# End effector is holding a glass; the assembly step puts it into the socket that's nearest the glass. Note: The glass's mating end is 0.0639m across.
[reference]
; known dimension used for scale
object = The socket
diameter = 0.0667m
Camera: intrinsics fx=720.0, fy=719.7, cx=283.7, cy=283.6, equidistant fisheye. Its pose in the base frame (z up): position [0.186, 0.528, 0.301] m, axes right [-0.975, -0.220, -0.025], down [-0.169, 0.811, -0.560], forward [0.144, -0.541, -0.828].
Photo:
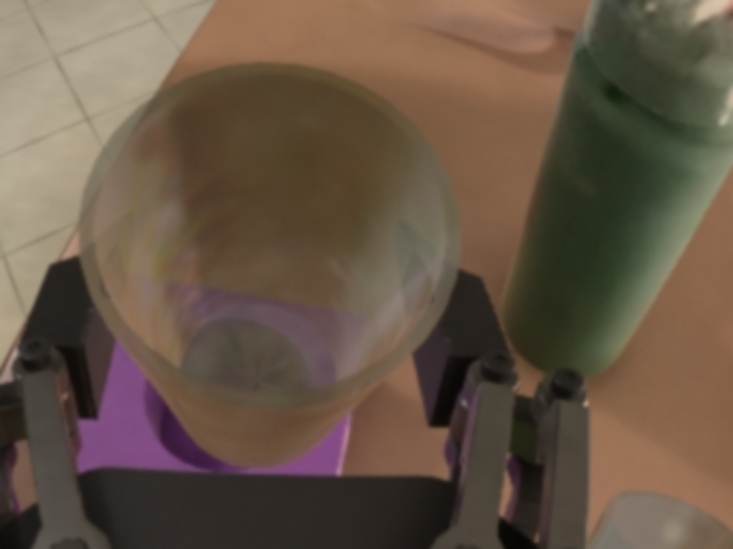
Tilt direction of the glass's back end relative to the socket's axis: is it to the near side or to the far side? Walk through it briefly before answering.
If it were straight, the glass would be seen about 26° from end-on
It's seen about 13° from end-on
Its back end leans 26 - 13 = 13° to the near side, so its bottom points to the far side
Answer: near side
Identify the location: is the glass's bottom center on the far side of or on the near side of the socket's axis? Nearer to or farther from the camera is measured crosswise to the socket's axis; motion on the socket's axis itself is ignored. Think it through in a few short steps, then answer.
Bottom at (257, 383), socket at (227, 391)
Gap along the axis ≈ 20.3 mm
Pushed straight in, it lands at (260, 406)
Its miss has a component of 20.4 px to the near side
Scale that way ≈ 2.32 px/mm
Offset = 20.4 / 2.32 = 8.8 mm
Answer: near side
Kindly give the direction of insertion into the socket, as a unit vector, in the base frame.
[0.00, 0.00, -1.00]
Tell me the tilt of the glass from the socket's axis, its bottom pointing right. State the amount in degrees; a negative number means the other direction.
-2
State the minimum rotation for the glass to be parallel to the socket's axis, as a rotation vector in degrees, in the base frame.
[12, 7, 0]
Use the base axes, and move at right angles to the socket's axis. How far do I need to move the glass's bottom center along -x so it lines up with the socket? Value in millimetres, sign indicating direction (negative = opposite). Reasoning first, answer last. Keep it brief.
Move right ≈ -11.5 mm, along [-0.92, -0.40, 0.00]
Move to the far side ≈ 8.8 mm, along [0.40, -0.92, 0.00]
x: -11.5 × -0.92 + 8.8 × 0.4 = 14.1 mm
Answer: -14.1
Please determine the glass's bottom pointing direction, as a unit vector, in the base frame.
[0.13, -0.20, -0.97]
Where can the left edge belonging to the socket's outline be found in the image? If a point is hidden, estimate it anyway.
(143, 405)
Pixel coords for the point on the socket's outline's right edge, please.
(311, 376)
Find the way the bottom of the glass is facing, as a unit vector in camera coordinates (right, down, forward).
[-0.05, 0.36, 0.93]
